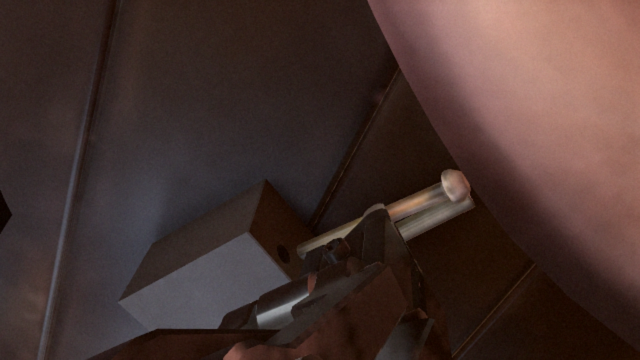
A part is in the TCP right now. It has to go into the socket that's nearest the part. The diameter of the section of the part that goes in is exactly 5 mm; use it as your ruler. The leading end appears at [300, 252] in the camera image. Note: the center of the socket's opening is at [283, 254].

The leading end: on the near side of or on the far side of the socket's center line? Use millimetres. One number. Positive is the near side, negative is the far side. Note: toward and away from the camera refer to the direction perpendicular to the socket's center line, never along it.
-8.2
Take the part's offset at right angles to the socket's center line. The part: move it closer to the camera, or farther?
Closer
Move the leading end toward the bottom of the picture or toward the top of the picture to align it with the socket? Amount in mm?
1.9 mm up
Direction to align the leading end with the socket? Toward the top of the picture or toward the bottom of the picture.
Up
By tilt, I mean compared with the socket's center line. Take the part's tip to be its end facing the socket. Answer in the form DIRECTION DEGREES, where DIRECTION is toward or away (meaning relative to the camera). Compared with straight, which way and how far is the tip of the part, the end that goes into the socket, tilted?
away 5
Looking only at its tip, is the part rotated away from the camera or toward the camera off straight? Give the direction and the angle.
Away from the camera, 5°
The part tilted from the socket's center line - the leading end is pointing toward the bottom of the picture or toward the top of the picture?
Up
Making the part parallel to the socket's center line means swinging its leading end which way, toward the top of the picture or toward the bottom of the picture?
Down
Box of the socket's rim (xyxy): [277, 244, 290, 264]
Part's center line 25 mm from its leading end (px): [370, 222]
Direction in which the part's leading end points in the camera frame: [-0.81, 0.40, 0.42]
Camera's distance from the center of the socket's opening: 15.1 cm
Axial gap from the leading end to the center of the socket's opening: 1.4 mm
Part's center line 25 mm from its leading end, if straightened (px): [370, 217]
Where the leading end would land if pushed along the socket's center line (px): [297, 254]
